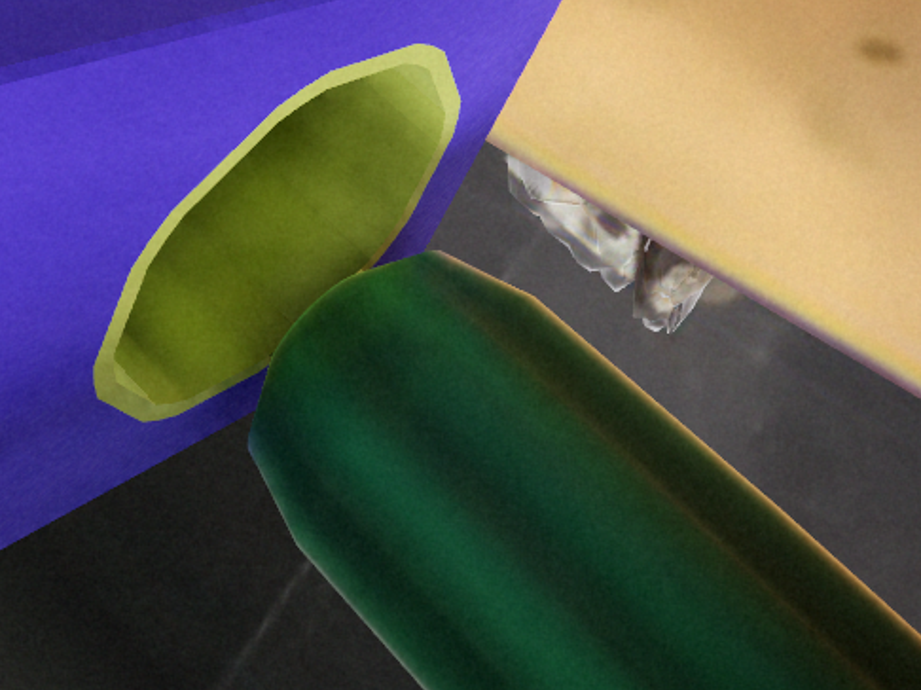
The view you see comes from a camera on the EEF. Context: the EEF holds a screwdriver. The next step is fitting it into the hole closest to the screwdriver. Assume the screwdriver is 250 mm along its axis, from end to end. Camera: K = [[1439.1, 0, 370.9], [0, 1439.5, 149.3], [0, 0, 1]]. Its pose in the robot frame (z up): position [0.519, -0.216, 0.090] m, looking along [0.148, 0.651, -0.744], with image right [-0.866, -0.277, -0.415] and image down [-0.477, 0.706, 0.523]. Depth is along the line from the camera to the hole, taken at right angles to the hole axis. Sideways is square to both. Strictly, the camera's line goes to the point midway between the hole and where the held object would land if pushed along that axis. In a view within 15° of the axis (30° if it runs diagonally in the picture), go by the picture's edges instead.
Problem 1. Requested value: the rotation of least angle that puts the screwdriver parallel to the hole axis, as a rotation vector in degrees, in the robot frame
[0, 1, 1]
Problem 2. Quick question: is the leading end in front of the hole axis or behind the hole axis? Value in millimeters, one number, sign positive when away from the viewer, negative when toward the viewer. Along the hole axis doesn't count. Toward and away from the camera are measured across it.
+11.4
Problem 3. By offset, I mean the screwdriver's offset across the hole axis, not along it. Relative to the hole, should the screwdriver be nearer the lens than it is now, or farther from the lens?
Nearer
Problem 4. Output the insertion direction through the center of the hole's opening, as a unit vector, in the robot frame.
[0.95, 0.00, -0.32]
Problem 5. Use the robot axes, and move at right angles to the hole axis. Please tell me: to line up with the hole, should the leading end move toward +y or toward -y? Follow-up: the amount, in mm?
10.4 mm -y
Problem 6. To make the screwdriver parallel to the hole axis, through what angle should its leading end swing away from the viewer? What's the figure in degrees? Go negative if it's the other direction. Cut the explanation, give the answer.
+1
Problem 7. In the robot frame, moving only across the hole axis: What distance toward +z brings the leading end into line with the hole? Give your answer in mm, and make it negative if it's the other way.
+4.9
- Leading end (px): (322, 326)
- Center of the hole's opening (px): (290, 240)
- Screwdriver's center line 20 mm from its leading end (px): (533, 534)
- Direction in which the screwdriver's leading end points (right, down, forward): [-0.69, -0.63, 0.36]
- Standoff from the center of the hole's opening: 1.6 mm
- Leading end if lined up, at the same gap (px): (307, 256)
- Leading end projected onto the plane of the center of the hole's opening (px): (306, 311)
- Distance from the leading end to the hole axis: 11.6 mm
